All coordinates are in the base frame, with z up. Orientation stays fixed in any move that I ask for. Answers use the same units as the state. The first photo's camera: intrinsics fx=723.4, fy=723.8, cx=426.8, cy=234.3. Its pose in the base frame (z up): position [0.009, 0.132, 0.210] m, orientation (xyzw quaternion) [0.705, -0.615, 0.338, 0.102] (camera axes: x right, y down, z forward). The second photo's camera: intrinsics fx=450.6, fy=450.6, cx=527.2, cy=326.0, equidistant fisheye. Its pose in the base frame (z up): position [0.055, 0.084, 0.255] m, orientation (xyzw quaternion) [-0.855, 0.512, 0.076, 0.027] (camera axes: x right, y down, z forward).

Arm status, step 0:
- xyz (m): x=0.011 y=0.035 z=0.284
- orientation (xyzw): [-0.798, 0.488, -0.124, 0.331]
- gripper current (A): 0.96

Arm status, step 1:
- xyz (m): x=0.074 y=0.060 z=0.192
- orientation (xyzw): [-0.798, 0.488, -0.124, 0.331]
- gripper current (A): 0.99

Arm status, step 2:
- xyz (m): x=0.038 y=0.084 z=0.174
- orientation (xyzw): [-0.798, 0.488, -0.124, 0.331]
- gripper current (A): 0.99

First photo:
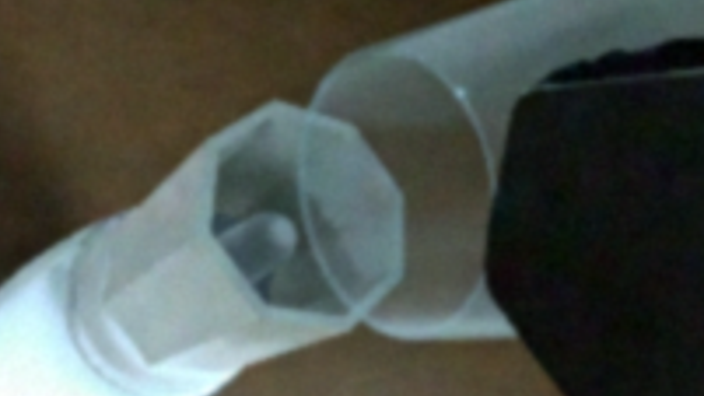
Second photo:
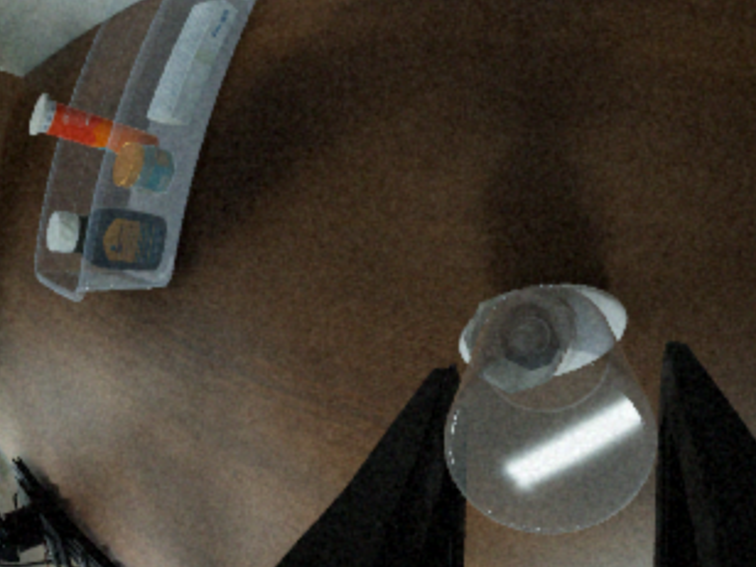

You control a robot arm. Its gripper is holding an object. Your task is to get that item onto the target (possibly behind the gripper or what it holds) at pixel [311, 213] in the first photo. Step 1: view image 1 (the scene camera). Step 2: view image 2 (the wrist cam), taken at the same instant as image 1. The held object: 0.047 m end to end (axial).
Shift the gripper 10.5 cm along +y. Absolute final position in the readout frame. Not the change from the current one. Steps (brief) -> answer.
Now at x=0.038 y=0.084 z=0.174
Move by x=0.000 y=0.105 z=0.000
x: 0.038 + 0.000 = 0.038
y: 0.084 + 0.105 = 0.189
z: 0.174 + 0.000 = 0.174
Final answer: x=0.038 y=0.189 z=0.174
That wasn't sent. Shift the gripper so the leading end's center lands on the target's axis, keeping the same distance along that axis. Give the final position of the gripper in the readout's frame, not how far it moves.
x=0.035 y=0.093 z=0.174
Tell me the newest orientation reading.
[-0.798, 0.488, -0.124, 0.331]
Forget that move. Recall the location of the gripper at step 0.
x=0.011 y=0.035 z=0.284
